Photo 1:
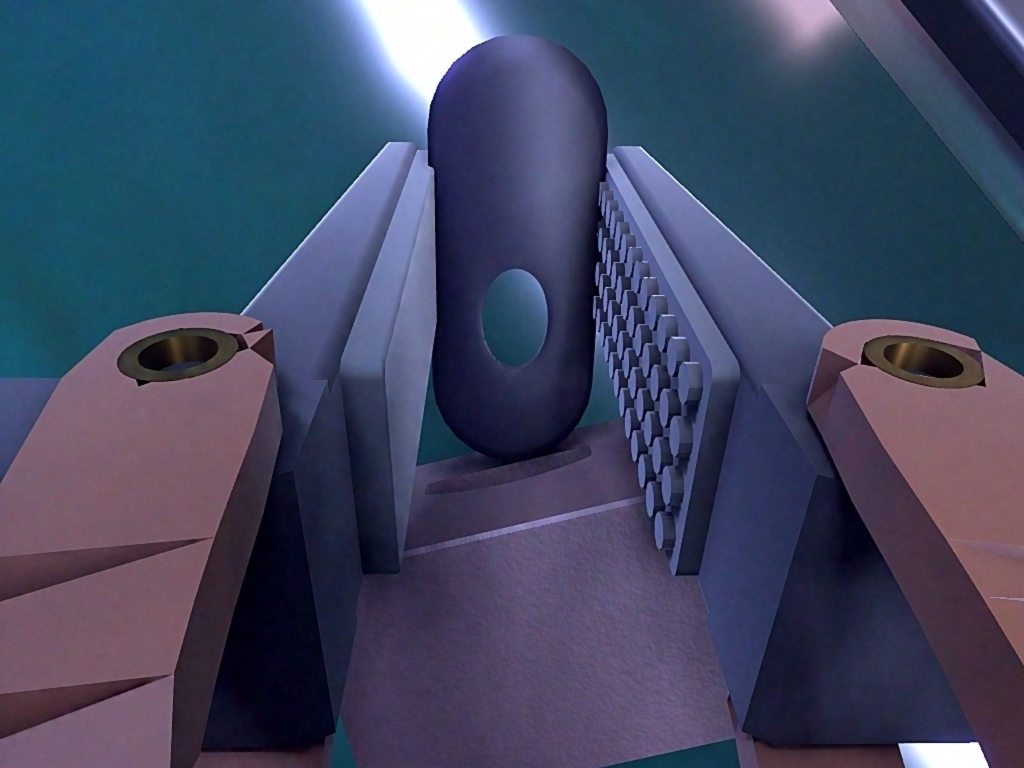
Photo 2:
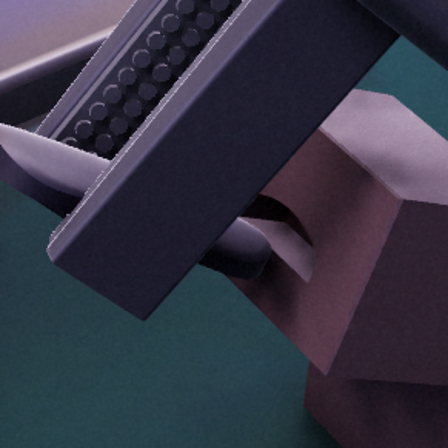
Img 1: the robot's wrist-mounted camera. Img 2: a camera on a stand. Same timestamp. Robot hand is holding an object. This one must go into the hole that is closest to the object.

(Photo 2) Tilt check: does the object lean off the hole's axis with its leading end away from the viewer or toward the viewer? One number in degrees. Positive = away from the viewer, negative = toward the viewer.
-10
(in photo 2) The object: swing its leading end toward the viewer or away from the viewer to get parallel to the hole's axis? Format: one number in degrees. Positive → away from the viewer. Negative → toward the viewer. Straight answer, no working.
10
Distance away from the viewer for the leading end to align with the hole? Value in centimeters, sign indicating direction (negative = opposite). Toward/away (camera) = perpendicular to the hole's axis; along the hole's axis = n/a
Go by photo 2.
-0.29
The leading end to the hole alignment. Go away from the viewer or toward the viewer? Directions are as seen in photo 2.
Toward
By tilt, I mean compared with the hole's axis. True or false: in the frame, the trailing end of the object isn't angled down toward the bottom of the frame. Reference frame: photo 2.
True
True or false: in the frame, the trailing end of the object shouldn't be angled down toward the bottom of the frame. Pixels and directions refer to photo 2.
False
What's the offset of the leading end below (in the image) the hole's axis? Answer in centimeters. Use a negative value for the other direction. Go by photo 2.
0.44
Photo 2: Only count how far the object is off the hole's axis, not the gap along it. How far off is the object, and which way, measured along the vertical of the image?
4.4 mm toward the bottom
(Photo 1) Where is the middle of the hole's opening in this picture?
(508,473)
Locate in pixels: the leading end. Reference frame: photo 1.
(511,454)
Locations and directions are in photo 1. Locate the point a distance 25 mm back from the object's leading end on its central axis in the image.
(514,289)
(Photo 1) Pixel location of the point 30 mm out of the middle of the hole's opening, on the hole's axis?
(455,267)
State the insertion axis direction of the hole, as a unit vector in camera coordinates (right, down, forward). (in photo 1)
[0.24, 0.95, 0.19]
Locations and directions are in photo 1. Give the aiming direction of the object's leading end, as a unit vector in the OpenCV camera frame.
[-0.02, 0.95, 0.32]
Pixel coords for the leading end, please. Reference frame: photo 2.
(263,251)
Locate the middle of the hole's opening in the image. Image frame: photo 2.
(280,229)
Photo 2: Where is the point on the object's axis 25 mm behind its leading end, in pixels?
(145,205)
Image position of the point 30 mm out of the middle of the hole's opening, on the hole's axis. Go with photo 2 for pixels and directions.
(145,212)
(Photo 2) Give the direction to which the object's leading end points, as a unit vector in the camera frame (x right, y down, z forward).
[0.80, 0.33, 0.50]
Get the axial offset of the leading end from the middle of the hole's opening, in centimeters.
0.11
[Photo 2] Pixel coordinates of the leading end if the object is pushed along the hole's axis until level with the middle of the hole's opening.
(268,252)
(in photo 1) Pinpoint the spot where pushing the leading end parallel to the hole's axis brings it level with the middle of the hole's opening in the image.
(513,461)
